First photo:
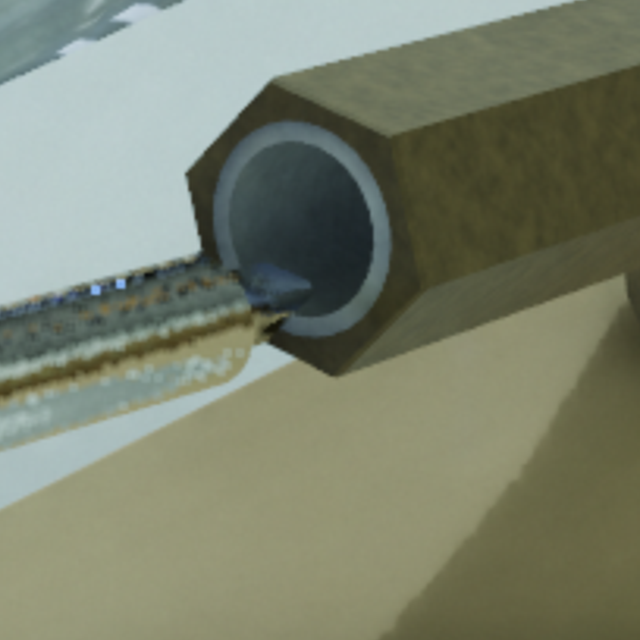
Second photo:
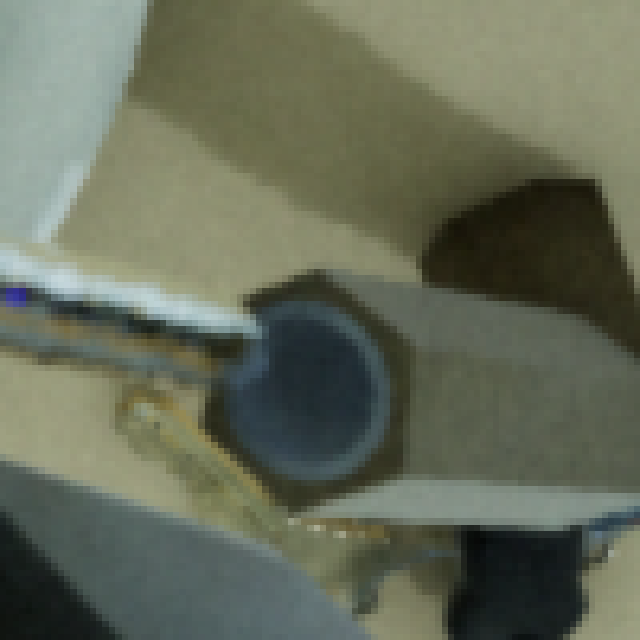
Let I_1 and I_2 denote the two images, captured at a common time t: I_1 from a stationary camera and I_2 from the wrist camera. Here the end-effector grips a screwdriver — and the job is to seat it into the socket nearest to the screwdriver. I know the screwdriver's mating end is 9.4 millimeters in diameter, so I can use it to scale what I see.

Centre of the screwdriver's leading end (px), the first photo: x=310, y=289
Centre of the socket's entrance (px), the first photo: x=300, y=229
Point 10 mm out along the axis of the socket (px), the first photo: x=214, y=255
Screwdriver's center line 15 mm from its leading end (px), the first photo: x=169, y=329
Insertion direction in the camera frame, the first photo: [0.67, -0.20, 0.72]
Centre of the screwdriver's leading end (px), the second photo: x=265, y=356
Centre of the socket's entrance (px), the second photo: x=304, y=389
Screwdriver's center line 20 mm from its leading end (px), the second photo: x=164, y=332
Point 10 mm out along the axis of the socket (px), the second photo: x=249, y=383
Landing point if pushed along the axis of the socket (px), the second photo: x=267, y=356
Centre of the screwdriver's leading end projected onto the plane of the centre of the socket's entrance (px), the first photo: x=312, y=289

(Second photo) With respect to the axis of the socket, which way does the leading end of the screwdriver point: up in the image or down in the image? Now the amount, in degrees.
2° down

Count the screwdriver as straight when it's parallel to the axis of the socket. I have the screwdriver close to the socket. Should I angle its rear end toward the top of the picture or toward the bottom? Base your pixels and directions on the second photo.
Bottom

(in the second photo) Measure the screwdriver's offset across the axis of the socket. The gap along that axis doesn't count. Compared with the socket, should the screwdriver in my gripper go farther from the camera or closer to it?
It should go closer to the camera.

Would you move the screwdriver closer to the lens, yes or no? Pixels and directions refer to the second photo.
Yes

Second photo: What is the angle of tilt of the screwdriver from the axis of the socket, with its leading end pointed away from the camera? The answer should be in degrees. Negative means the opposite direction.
3

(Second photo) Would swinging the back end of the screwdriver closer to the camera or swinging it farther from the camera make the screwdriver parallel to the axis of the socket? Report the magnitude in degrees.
3° farther

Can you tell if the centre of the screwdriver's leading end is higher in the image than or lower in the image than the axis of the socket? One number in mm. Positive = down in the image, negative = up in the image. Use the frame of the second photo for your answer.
-2.5
